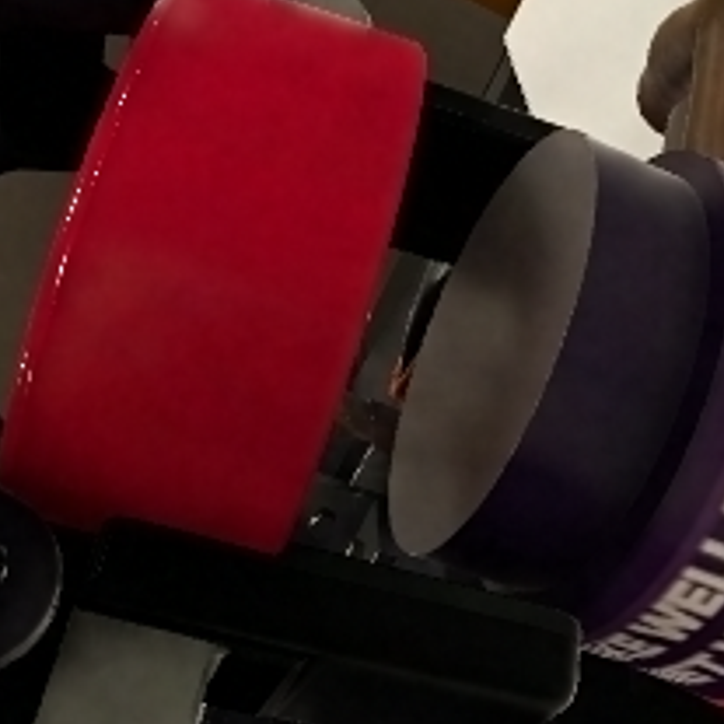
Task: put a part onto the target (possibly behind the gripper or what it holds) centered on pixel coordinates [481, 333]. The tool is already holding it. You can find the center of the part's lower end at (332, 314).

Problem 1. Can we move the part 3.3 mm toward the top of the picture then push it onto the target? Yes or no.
No. Swing the part's rear end 5 degrees toward the top of the picture and 3 degrees toward the viewer, pivoting on its leading end. Then make that move, and push it straight on.
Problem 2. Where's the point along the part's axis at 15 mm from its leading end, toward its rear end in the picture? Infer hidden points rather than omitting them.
(167, 264)
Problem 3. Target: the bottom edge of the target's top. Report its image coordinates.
(397, 546)
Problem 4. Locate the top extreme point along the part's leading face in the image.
(414, 50)
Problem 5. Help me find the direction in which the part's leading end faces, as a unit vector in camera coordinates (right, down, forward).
[0.93, 0.30, 0.21]
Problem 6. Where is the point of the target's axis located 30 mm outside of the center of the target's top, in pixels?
(173, 211)
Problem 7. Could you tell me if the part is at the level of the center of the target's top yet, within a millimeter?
No
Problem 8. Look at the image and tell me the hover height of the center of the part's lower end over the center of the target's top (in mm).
13.8
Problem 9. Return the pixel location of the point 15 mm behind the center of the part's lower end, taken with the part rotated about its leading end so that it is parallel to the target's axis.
(171, 251)
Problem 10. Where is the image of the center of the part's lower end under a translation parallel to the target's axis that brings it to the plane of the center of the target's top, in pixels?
(469, 367)
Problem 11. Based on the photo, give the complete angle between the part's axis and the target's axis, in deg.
5
